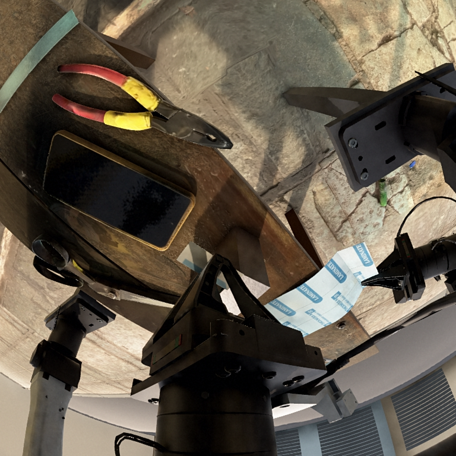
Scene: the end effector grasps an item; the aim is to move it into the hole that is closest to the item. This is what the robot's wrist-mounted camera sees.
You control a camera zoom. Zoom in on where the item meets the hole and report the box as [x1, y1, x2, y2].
[150, 220, 270, 340]
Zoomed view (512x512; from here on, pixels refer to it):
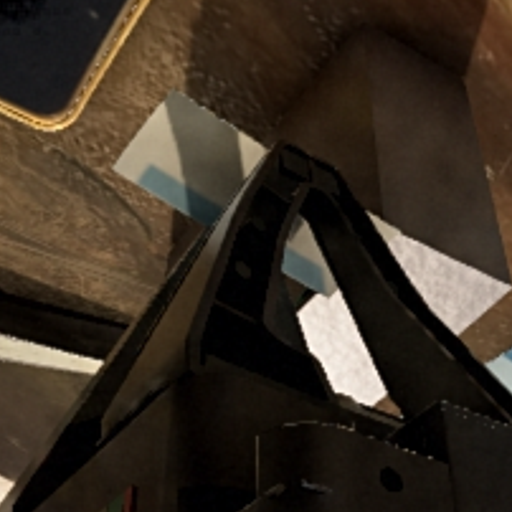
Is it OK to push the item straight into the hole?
Not yet. Swing the item's tail end 6° down in the image and 5° toward the camera, pivoting on its leading end. Shift the item 4 mm down in the image and 16 mm away from the camera. Then push it straight in.
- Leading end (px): [364, 263]
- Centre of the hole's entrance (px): [328, 268]
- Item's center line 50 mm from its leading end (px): [142, 127]
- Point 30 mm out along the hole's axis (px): [202, 209]
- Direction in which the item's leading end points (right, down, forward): [0.80, 0.55, 0.24]
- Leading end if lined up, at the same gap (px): [324, 266]
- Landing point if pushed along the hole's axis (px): [368, 265]
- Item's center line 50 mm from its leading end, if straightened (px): [133, 152]
